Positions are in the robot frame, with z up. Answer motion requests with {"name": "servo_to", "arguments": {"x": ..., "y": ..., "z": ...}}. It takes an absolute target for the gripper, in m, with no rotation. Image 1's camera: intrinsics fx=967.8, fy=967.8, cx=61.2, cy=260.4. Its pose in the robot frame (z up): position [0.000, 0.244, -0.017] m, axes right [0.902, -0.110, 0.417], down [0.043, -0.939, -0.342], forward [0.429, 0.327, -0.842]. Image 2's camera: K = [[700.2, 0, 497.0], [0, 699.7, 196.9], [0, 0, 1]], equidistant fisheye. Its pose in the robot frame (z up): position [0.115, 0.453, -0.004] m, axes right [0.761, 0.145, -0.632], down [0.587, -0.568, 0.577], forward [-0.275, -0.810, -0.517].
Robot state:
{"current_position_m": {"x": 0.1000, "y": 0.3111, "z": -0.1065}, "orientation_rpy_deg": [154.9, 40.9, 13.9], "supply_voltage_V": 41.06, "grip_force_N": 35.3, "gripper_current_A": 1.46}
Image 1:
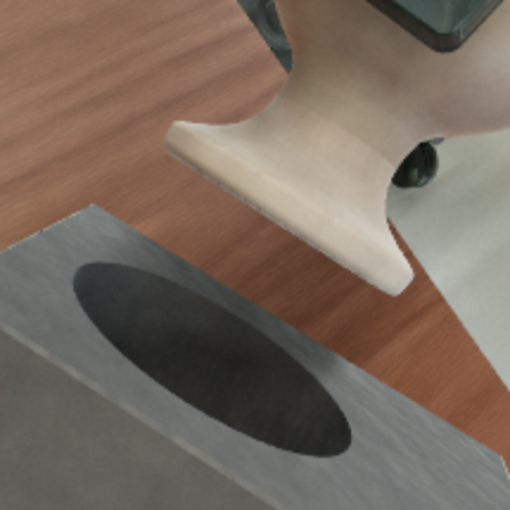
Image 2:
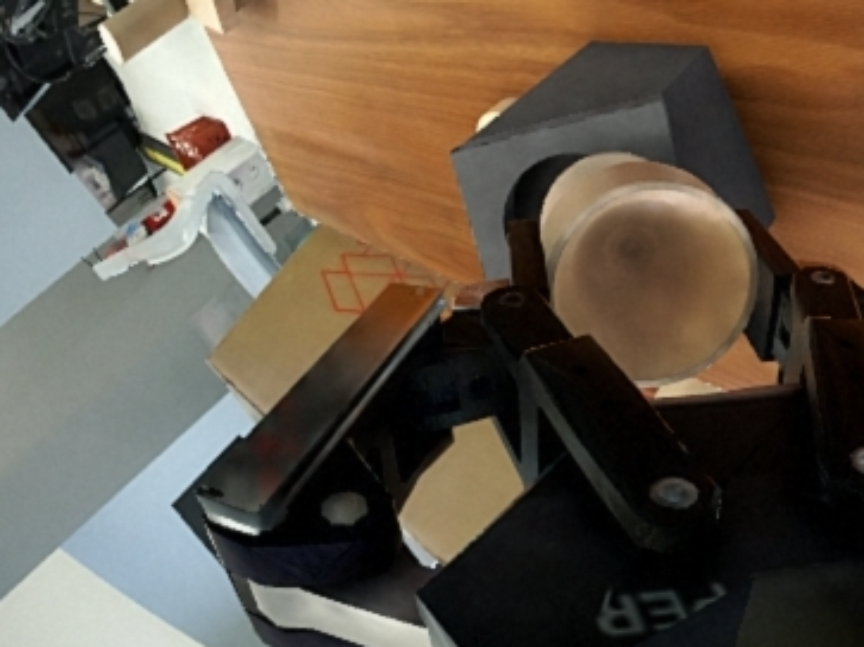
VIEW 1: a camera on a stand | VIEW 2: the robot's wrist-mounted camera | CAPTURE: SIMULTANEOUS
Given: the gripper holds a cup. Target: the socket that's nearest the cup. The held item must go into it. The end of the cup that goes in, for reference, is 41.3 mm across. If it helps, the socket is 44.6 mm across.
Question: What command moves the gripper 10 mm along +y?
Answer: {"name": "servo_to", "arguments": {"x": 0.1000, "y": 0.3211, "z": -0.1065}}

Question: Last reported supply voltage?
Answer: 41.06 V

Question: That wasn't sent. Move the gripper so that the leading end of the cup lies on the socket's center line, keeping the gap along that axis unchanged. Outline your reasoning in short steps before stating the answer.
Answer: Now at {"x": 0.1000, "y": 0.3111, "z": -0.1065}
Move by {"x": -0.0073, "y": -0.0075, "z": 0.0088}
x: 0.1000 - 0.0073 = 0.0927
y: 0.3111 - 0.0075 = 0.3036
z: -0.1065 + 0.0088 = -0.0977
Final answer: {"name": "servo_to", "arguments": {"x": 0.0927, "y": 0.3036, "z": -0.0977}}
